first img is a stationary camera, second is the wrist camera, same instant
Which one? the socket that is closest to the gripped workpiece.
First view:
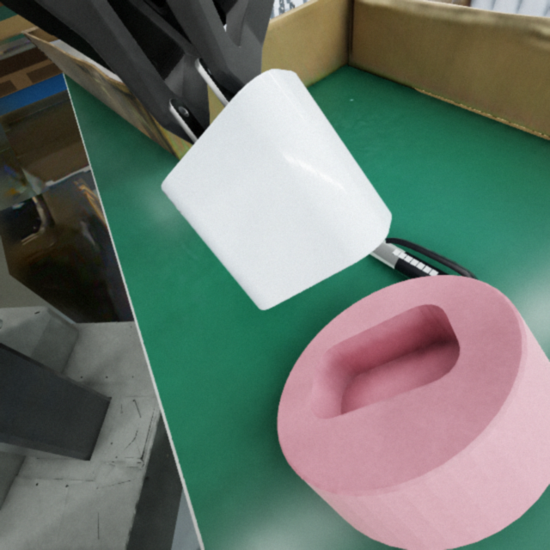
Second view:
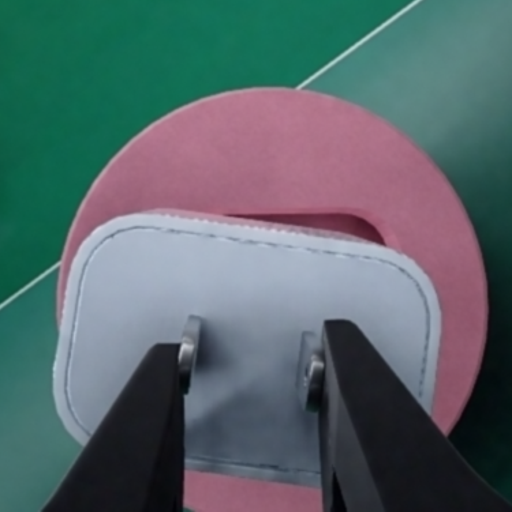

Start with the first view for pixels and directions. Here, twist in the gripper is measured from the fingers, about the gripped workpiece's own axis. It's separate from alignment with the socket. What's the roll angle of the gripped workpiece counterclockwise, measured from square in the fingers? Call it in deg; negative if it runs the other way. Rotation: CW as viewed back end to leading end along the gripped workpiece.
-8
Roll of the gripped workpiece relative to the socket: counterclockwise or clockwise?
clockwise
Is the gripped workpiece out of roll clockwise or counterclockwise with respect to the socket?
clockwise
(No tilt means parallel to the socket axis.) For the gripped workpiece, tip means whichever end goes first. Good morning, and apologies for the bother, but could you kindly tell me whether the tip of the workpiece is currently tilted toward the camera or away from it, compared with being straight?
Toward
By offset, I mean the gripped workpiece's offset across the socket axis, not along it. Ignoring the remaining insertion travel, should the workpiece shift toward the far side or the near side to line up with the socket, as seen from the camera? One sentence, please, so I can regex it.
It should shift toward the far side.
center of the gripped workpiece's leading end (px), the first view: (323, 265)
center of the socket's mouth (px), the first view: (374, 359)
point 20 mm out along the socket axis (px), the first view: (336, 312)
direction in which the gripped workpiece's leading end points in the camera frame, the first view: [0.61, 0.77, 0.17]
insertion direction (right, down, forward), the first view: [0.63, 0.74, 0.24]
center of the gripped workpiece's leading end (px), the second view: (244, 310)
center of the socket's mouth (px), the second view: (272, 298)
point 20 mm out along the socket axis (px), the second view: (276, 300)
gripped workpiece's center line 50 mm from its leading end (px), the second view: (249, 362)
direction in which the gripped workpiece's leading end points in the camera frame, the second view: [-0.01, 0.11, 0.99]
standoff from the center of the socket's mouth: 34.2 mm
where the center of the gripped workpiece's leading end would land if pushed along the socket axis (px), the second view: (242, 306)
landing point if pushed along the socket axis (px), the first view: (390, 349)
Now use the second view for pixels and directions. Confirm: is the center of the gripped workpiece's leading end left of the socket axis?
yes
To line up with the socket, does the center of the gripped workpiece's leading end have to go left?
no
